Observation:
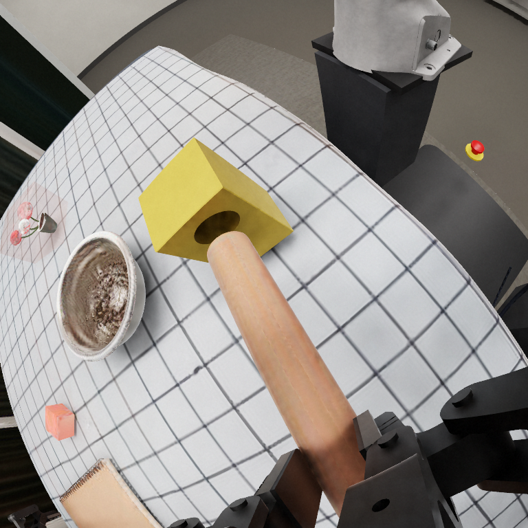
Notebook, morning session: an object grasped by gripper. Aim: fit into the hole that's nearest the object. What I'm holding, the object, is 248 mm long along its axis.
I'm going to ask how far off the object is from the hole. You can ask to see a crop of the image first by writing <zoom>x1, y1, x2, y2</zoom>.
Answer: <zoom>110, 150, 350, 390</zoom>
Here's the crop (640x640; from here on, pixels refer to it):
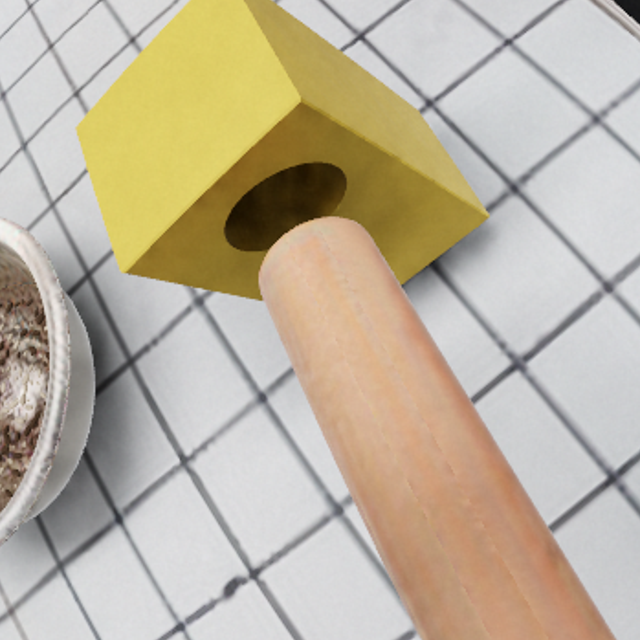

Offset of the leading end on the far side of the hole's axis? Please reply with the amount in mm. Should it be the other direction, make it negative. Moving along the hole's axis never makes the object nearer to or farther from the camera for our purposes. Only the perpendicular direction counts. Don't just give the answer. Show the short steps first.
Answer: Leading end at (310, 257), hole at (286, 209)
Gap along the axis ≈ 18.2 mm
Pushed straight in, it lands at (279, 196)
Its miss has a component of 14.6 px closer to the camera
Scale that way ≈ 2.28 px/mm
Offset = 14.6 / 2.28 = 6.4 mm
Answer: -6.4

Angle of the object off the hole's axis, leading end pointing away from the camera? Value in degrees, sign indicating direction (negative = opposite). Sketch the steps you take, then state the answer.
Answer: If it were straight, the object would be seen about 62° from end-on
It's seen about 47° from end-on
Its back end leans 62 - 47 = 15° closer to the camera, so its leading end points farther from the camera
Answer: 15
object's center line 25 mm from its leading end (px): (353, 340)
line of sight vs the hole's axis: 58°
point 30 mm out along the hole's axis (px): (339, 311)
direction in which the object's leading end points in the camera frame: [-0.42, -0.70, 0.58]
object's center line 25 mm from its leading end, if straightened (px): (360, 352)
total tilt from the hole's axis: 15°
